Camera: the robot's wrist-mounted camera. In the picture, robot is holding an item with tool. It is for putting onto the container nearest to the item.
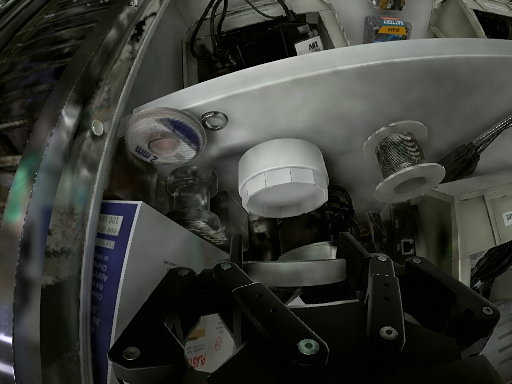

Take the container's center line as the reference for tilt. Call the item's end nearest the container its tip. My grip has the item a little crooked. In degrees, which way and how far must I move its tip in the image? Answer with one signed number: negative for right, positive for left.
5.4°

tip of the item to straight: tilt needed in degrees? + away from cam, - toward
+11.7°

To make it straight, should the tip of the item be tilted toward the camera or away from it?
The tip should be tilted 11.7° away from the camera.
